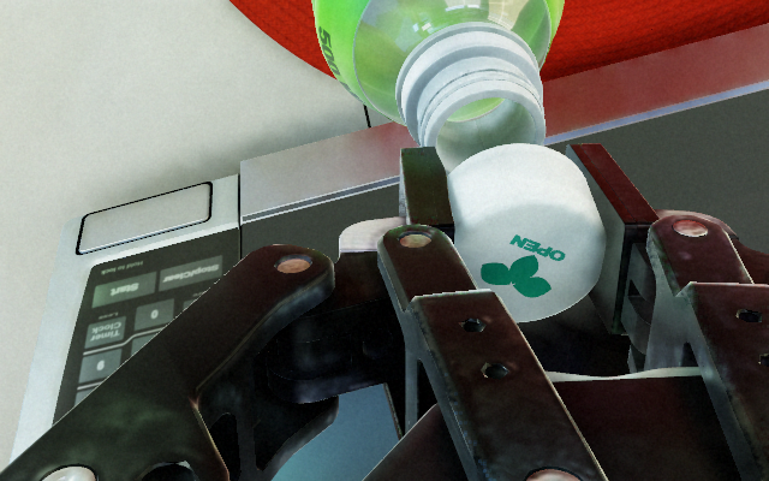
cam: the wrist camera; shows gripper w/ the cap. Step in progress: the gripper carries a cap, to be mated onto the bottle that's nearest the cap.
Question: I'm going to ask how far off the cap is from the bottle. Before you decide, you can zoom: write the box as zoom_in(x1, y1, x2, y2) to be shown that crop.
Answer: zoom_in(360, 70, 660, 370)
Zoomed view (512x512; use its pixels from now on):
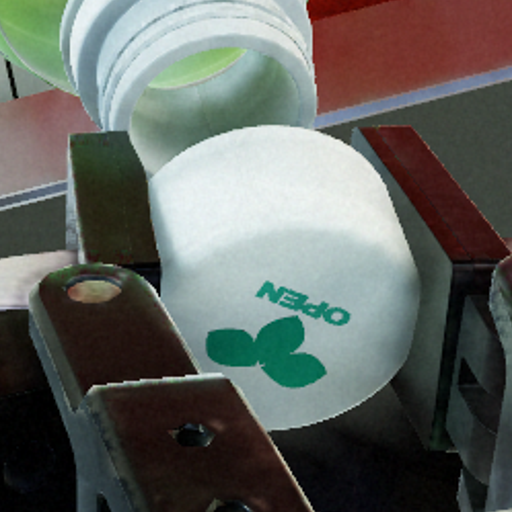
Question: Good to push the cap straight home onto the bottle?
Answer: No. Tilt the cap's back end 2.7 degrees right and 5.4 degrees away from the camera, pivoting on its leading end. Then guide it straight on.
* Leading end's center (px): (255, 233)
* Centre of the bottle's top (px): (215, 121)
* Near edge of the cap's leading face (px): (219, 128)
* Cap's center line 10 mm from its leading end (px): (270, 289)
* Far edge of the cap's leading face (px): (287, 327)
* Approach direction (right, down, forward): [-0.12, -0.68, 0.72]
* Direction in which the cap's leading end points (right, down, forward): [-0.05, -0.63, 0.77]
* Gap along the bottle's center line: 21 mm
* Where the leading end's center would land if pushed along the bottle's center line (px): (216, 120)
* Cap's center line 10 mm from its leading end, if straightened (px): (277, 294)
